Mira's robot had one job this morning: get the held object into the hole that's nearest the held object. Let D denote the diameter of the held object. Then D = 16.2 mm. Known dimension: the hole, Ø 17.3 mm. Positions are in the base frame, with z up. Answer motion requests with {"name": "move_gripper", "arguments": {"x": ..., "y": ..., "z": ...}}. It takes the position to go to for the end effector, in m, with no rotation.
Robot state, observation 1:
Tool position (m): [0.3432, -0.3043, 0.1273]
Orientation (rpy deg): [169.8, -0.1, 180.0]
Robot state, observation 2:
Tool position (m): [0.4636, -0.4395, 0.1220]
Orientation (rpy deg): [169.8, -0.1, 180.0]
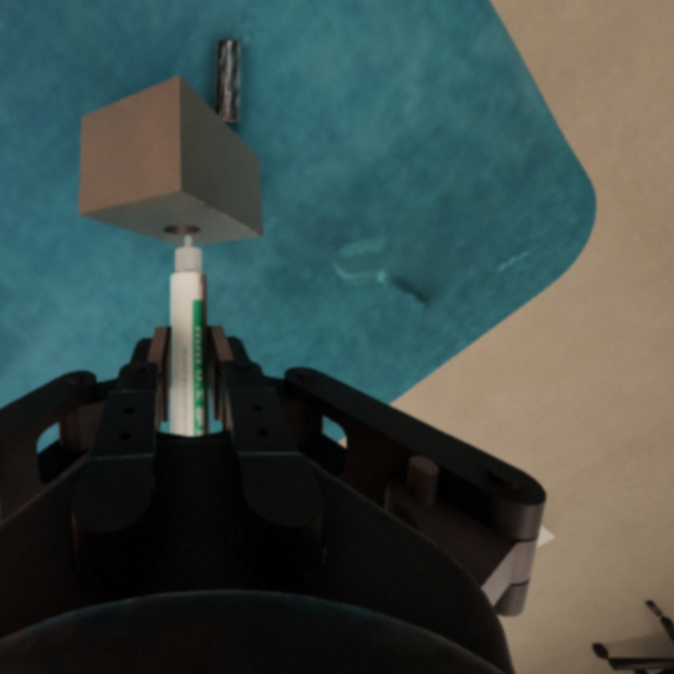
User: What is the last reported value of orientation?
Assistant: [169.8, -0.1, 180.0]
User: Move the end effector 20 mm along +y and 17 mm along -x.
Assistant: {"name": "move_gripper", "arguments": {"x": 0.4466, "y": -0.4195, "z": 0.1220}}
